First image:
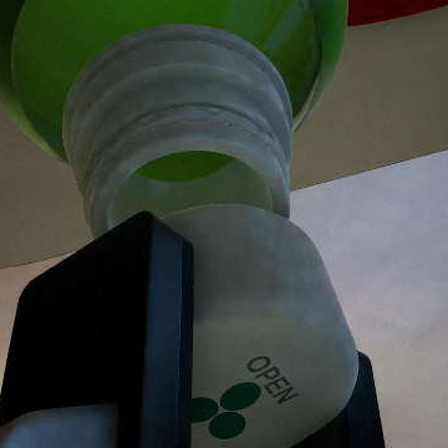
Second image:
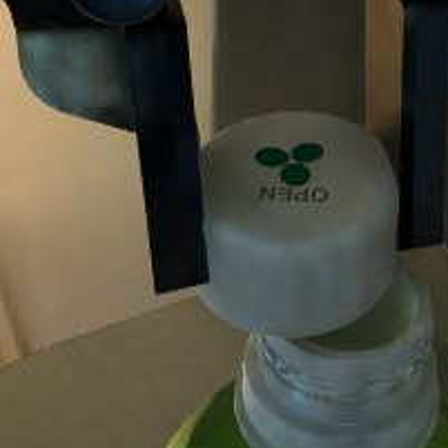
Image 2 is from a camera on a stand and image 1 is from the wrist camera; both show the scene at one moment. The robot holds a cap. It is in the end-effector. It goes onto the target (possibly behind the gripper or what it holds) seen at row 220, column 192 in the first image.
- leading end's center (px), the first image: (207, 291)
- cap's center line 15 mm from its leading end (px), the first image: (230, 383)
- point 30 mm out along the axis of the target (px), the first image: (219, 415)
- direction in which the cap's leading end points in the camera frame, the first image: [-0.21, -0.60, 0.77]
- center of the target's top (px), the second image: (349, 296)
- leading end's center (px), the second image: (294, 261)
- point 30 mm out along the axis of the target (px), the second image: (368, 129)
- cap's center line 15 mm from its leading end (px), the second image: (294, 183)
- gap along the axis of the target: 3.6 mm
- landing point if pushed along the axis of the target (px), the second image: (292, 279)
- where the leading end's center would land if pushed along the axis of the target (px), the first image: (204, 272)
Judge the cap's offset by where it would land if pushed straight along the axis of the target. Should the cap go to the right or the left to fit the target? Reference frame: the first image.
It should go to the left.
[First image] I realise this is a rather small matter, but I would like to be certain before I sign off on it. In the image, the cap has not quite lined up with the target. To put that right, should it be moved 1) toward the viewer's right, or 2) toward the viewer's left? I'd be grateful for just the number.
2
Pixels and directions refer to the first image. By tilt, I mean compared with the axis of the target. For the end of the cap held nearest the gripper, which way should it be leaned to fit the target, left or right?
left
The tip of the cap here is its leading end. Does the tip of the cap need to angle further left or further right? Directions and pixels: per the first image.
Further right
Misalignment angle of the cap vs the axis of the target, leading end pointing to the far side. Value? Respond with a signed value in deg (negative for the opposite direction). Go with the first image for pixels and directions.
-1
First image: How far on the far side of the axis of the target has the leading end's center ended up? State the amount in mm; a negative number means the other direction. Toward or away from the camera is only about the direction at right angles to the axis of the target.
9.0
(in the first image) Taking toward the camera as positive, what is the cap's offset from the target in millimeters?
-9.0 mm
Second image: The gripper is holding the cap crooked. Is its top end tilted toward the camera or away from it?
toward
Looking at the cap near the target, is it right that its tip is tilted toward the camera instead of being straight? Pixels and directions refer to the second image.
No
